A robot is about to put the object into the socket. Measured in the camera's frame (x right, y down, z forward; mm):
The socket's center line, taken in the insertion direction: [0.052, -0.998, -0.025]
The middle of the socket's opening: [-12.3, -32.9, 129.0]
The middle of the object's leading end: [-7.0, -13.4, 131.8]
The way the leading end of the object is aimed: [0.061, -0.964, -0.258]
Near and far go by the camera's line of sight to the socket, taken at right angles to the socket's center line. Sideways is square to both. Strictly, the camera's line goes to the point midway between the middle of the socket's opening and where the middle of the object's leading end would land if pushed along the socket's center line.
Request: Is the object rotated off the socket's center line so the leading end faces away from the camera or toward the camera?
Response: toward
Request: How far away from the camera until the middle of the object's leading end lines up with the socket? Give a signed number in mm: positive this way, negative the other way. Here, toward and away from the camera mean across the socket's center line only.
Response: -2
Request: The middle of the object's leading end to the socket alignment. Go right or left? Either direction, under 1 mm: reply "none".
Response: left
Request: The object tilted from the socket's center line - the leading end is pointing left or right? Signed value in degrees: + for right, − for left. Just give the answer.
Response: -0.5
